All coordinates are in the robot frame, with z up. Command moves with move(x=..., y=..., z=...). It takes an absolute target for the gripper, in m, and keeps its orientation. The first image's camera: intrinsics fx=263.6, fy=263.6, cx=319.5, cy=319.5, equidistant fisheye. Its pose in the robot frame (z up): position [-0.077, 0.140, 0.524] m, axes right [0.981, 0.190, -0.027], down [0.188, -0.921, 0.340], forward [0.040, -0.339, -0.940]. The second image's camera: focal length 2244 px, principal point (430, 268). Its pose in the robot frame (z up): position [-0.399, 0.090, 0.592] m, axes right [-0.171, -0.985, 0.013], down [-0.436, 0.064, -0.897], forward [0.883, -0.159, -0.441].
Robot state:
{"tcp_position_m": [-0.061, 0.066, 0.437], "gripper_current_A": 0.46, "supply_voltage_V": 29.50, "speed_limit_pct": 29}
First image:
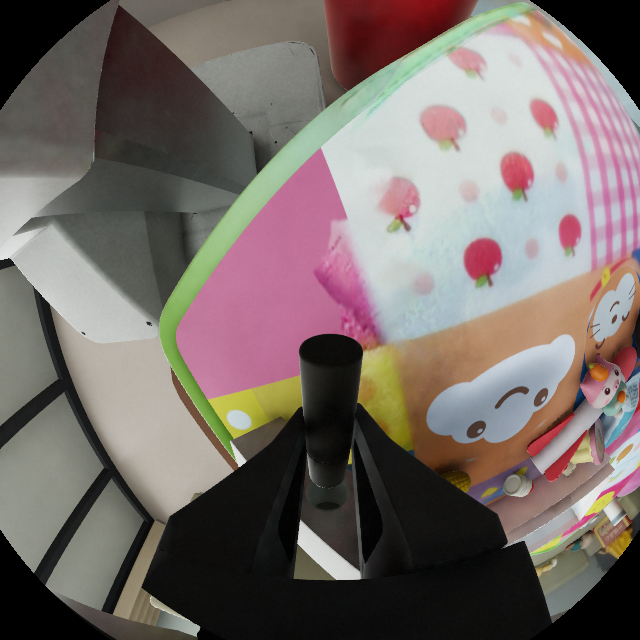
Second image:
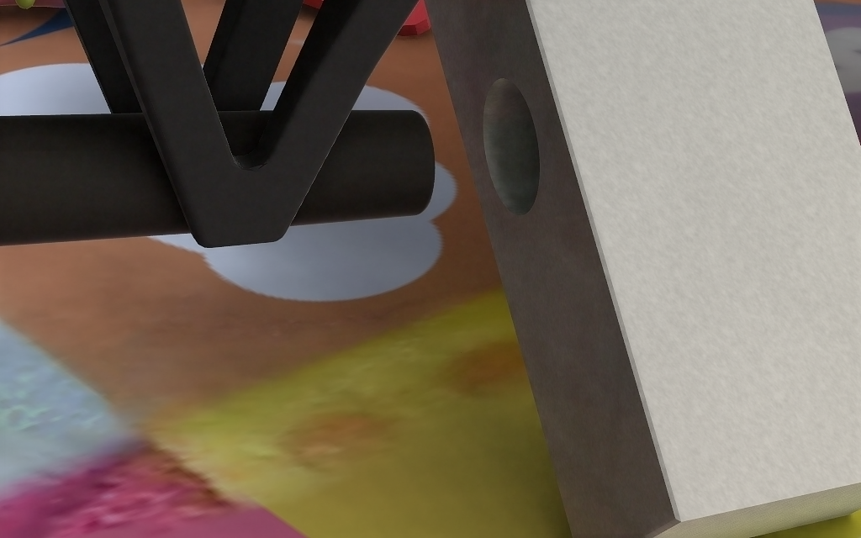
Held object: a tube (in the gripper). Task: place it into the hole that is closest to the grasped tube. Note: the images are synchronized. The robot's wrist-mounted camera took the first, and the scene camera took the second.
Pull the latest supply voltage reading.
29.50 V

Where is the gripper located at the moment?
[-0.061, 0.066, 0.437]

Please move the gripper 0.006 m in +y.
move(x=-0.061, y=0.072, z=0.437)
